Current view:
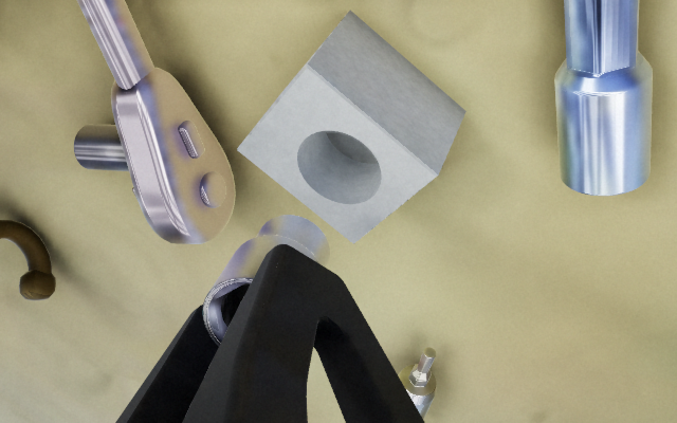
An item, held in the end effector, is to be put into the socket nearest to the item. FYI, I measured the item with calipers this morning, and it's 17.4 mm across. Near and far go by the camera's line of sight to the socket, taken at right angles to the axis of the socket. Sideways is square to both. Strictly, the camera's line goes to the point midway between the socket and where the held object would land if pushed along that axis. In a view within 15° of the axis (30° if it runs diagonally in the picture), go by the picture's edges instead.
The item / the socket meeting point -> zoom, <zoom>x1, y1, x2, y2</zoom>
<zoom>200, 90, 450, 340</zoom>
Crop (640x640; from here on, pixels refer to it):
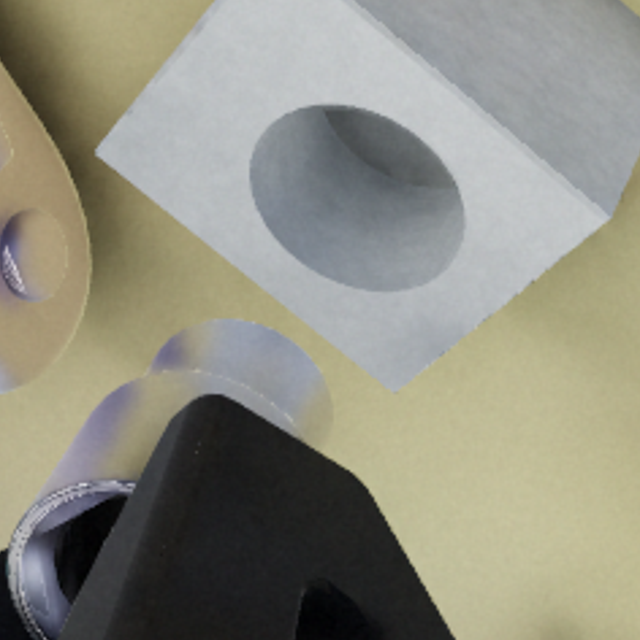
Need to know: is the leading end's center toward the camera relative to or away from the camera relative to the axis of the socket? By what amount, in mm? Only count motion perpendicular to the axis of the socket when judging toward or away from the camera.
Away, 5.8 mm
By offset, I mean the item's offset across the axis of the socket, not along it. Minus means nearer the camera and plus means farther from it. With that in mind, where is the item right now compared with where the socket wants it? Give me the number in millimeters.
+5.8 mm
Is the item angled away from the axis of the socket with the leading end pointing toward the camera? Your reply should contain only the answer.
No
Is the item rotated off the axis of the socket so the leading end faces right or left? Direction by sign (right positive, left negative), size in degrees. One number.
-1.5
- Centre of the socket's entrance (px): (355,201)
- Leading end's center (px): (240,402)
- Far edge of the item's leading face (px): (200,469)
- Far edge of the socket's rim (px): (313,271)
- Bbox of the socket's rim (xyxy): [250, 104, 465, 292]
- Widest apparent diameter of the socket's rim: 230 px
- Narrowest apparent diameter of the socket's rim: 170 px
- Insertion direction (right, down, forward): [0.35, -0.62, 0.71]
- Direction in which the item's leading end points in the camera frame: [0.22, -0.46, 0.86]
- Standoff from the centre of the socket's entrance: 19.1 mm
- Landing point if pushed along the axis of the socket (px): (332,249)
